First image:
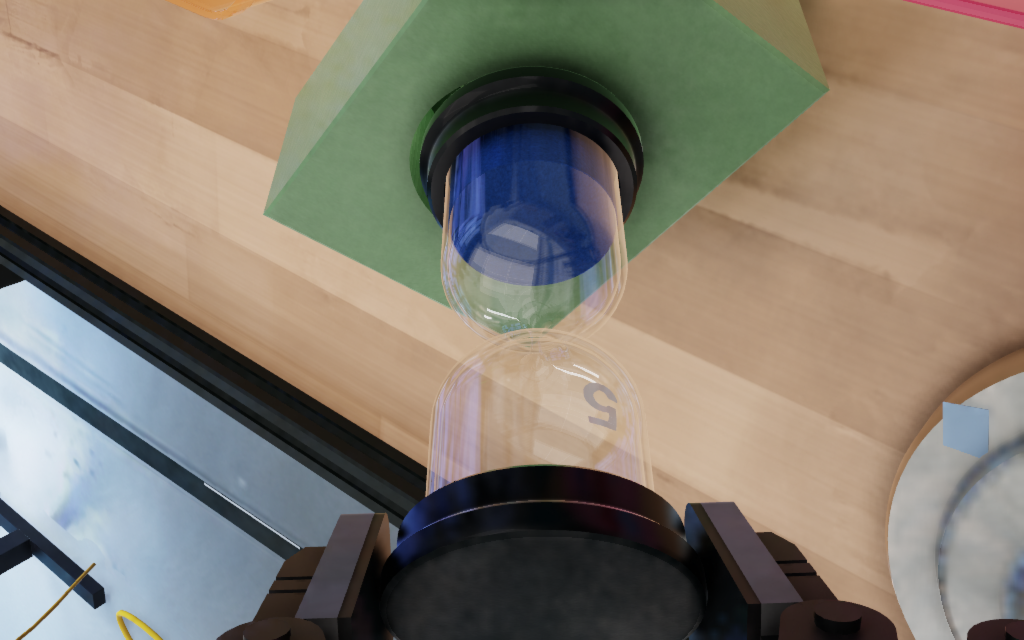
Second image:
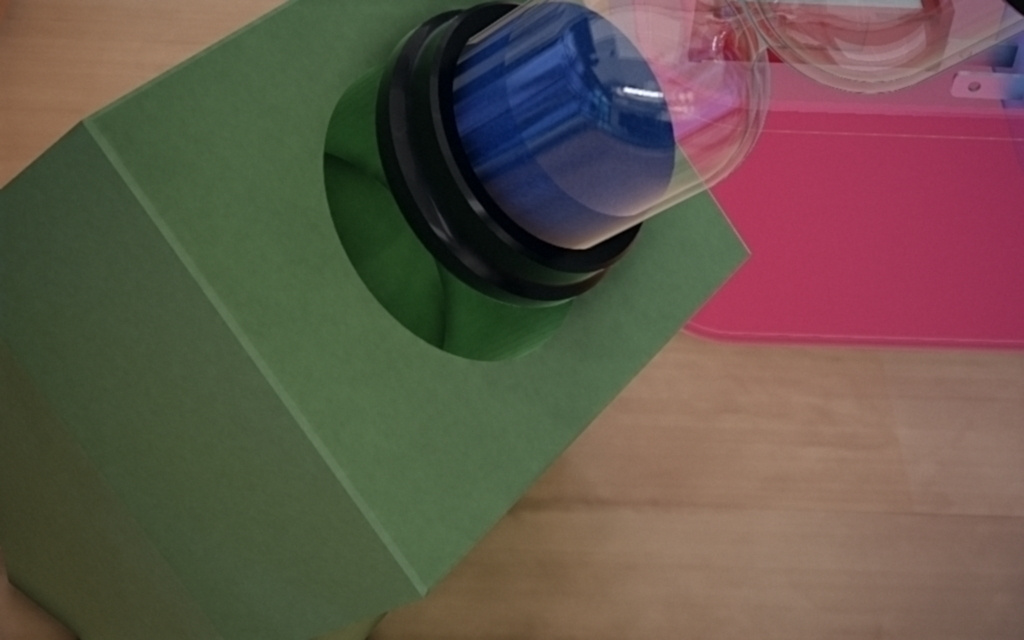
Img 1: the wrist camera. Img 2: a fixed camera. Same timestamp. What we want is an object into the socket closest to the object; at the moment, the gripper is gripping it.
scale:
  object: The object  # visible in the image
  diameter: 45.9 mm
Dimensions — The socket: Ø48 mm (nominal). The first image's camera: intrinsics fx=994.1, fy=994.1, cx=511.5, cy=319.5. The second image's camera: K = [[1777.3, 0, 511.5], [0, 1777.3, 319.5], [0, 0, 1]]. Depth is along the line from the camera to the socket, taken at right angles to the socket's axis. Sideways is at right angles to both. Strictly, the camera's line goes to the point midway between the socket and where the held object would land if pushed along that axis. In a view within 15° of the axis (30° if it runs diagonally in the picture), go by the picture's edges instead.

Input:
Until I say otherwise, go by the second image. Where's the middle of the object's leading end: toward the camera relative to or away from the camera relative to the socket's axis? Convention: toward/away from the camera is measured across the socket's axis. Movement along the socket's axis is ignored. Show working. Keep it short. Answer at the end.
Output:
The second image: leading end at (496, 163), socket at (458, 207)
The first image: leading end at (531, 158), socket at (520, 168)
Let g be the gap along the axis, d the offset away from the second image's camera, and s the offset downward in the second image
s ≈ -2.7 mm
In the second image it looks 8.1 mm out along the axis: 0.72 g + 0.7 d = 8.1
In the first image it looks -2.0 mm out along the axis: 0.62 g - 0.59 d + 0.52 s = -2.0
Solving: g = 5.1 mm, d = 6.3 mm
=> Away
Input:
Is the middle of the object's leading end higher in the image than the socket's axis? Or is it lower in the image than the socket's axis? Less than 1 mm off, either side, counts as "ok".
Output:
Higher
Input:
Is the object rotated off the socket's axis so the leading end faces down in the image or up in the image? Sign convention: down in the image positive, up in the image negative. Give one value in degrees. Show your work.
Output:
Leading end at (496, 163)
50 mm back along its center line: (745, 19)
If it were straight, that would be at (740, 14)
The difference has a component of 6.8 px down in the image
At about 7.79 px/mm, that's 6.8 / 7.79 = 0.9 mm
Its rear end leans asin(0.9 / 50) = 1° that way, so its leading end points up in the image
=> -1
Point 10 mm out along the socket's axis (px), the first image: (519, 198)
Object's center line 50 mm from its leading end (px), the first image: (535, 339)
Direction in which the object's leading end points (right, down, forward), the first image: [0.00, -0.74, 0.67]
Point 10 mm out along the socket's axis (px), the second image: (501, 181)
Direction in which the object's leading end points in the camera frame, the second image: [-0.65, 0.31, 0.69]
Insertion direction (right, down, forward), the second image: [-0.64, 0.32, 0.70]
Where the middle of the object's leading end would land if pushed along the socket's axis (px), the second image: (474, 176)
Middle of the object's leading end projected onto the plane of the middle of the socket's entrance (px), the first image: (531, 143)
